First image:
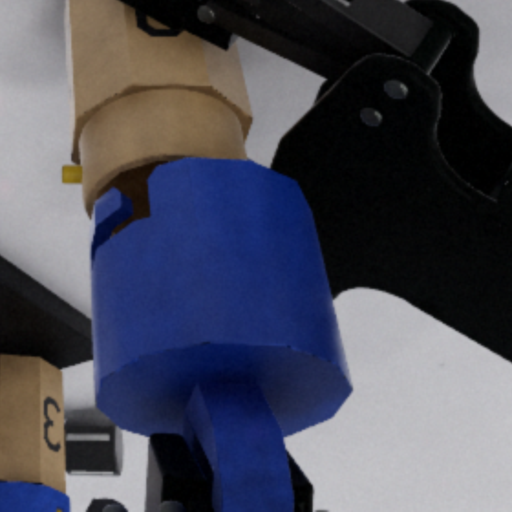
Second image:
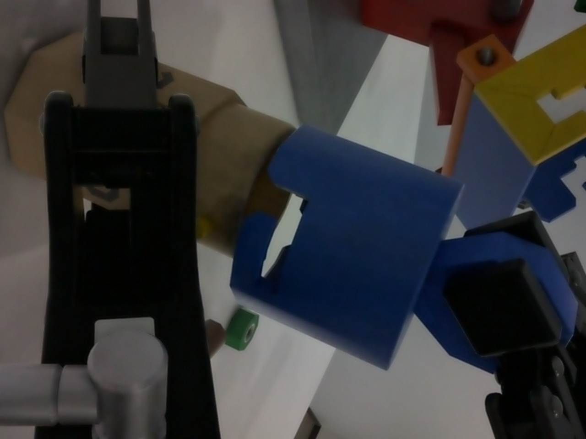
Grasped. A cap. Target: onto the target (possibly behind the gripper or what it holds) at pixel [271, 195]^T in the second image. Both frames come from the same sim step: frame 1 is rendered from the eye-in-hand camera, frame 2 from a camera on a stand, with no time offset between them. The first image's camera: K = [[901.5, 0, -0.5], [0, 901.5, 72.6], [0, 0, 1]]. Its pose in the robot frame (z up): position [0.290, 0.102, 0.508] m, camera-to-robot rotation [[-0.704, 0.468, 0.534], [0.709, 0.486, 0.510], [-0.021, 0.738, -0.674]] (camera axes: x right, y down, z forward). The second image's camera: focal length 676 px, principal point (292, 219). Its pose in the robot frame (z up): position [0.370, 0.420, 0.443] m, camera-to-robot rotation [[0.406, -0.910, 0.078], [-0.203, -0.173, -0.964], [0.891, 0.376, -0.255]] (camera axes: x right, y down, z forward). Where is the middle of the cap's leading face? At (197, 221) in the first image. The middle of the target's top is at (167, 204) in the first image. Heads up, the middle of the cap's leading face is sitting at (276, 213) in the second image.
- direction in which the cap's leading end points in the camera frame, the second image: [-0.90, -0.37, 0.24]
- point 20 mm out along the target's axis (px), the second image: (340, 223)

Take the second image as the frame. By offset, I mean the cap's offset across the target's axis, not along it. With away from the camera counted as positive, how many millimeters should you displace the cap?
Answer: 5 mm

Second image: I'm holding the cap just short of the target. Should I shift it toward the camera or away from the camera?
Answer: I should shift it away from the camera.

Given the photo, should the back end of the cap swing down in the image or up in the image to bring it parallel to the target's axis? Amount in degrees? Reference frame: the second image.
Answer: 1° down
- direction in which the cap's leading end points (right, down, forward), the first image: [0.04, -0.74, 0.68]
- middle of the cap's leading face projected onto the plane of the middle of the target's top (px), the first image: (195, 204)

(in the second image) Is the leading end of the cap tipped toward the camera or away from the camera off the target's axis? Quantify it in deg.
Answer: 1° toward
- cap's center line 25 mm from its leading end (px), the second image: (366, 250)
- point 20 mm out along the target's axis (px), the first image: (177, 281)
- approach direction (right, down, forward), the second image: [-0.89, -0.38, 0.25]
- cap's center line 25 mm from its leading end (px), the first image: (210, 323)

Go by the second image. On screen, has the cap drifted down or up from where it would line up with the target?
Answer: Down
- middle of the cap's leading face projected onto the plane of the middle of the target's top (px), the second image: (260, 207)

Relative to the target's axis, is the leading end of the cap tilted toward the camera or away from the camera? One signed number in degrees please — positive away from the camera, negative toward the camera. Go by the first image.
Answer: 0

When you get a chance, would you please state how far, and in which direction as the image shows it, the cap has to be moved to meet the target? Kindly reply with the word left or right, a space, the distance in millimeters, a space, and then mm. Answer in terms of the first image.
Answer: left 6 mm

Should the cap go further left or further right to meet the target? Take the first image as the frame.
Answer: left
